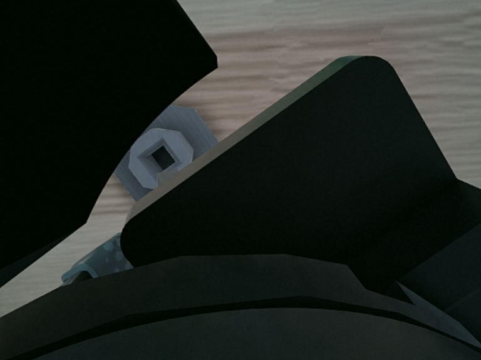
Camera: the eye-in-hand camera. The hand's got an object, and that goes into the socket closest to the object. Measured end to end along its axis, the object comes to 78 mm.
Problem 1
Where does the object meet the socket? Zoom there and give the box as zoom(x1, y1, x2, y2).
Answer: zoom(120, 110, 250, 240)
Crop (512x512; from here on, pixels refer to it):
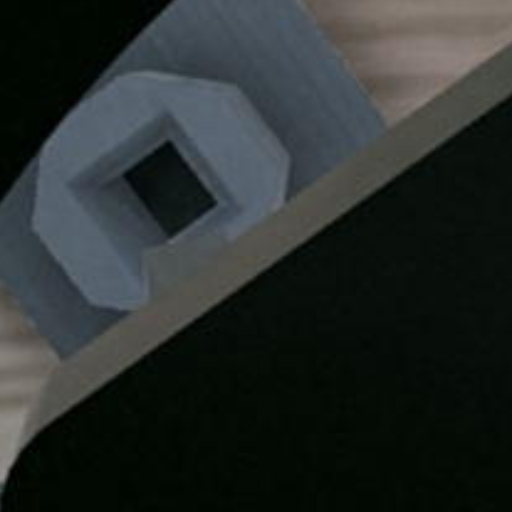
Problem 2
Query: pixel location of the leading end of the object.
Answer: [193, 270]
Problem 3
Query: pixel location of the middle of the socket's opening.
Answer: [155, 197]
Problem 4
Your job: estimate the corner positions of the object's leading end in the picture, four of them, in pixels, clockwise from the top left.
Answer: [144, 243], [223, 224], [242, 297], [164, 316]
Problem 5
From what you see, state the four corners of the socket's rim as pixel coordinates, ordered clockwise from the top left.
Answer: [71, 185], [166, 115], [238, 210], [143, 279]
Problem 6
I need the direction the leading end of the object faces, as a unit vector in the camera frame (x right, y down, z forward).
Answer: [-0.19, -0.35, 0.92]
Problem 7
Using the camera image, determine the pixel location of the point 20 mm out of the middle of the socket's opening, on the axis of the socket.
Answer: [126, 215]
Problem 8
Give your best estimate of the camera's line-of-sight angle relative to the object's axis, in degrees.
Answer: 20
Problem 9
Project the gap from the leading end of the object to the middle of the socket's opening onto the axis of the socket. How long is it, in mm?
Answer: Unclear when looking along the axis: about 18 to 38 mm. A side view would help.
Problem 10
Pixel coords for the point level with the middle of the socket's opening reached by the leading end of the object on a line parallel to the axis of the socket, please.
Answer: [221, 240]
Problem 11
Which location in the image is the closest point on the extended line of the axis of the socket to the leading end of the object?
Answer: [117, 221]
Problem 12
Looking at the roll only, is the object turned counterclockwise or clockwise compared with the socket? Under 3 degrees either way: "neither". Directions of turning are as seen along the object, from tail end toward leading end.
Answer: clockwise
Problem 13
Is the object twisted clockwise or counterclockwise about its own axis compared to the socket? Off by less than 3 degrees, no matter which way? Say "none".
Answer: clockwise
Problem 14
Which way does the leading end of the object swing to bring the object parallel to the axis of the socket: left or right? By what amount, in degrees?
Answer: Can't tell exactly from this view: somewhere between 22 degrees left and 29 degrees right. A closer look or another angle would help.
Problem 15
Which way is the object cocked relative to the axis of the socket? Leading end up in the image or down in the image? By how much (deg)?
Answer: Hard to tell from this view: somewhere between 38 degrees up and 12 degrees down. I'd look again from closer, or from another side.
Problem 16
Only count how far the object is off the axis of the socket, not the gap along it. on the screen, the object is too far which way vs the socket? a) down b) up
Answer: a
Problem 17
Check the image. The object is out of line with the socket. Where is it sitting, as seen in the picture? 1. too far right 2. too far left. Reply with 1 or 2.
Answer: 1
